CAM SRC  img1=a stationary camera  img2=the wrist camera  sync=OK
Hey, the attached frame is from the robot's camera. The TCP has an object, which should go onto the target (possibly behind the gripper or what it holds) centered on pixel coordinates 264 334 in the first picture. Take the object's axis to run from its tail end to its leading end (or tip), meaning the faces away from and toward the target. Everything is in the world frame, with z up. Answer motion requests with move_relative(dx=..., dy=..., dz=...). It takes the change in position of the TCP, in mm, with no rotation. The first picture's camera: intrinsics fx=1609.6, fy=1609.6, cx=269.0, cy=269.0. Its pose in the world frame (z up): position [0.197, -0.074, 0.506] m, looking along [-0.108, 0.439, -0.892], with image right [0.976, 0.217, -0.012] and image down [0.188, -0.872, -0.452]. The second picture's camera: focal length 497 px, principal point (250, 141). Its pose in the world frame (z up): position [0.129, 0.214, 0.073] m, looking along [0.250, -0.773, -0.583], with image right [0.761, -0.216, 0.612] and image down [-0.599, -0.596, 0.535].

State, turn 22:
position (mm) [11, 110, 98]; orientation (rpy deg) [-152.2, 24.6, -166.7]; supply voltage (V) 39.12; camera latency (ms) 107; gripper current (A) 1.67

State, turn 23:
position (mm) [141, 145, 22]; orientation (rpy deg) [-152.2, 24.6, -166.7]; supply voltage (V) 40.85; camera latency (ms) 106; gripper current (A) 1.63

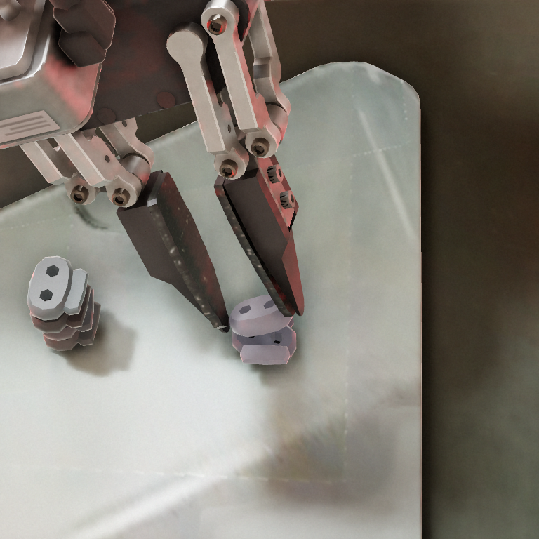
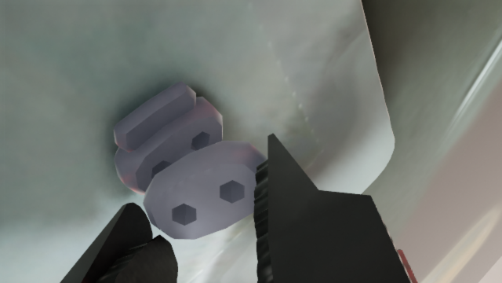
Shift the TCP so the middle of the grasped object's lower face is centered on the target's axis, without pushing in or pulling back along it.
move_relative(dx=-1, dy=0, dz=0)

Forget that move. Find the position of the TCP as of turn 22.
[11, 110, 98]
